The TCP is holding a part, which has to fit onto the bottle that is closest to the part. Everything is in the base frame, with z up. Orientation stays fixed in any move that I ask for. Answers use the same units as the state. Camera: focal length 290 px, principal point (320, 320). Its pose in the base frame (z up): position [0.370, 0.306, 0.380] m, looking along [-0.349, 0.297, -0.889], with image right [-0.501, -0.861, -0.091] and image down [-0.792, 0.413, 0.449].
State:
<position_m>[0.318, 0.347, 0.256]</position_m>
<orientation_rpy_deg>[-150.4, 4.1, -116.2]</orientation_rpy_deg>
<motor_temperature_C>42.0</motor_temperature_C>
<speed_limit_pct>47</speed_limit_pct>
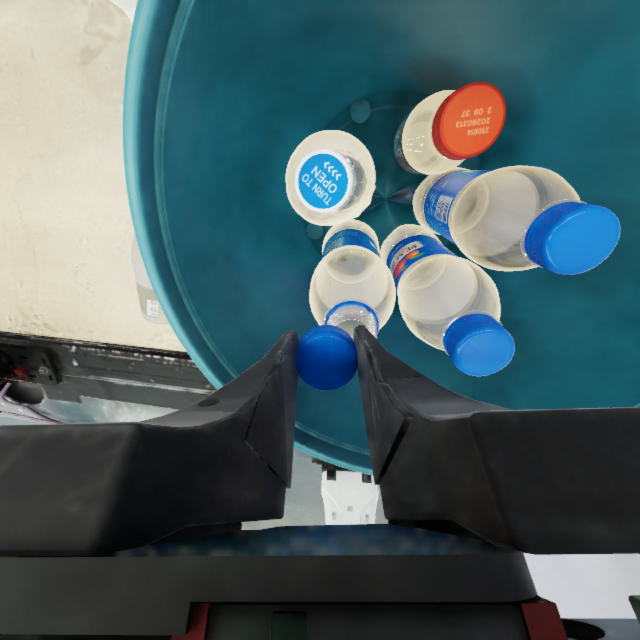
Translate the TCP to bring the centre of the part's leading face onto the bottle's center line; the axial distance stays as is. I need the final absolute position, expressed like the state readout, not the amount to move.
[0.315, 0.334, 0.256]

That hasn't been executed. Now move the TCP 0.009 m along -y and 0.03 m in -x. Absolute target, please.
[0.288, 0.338, 0.256]
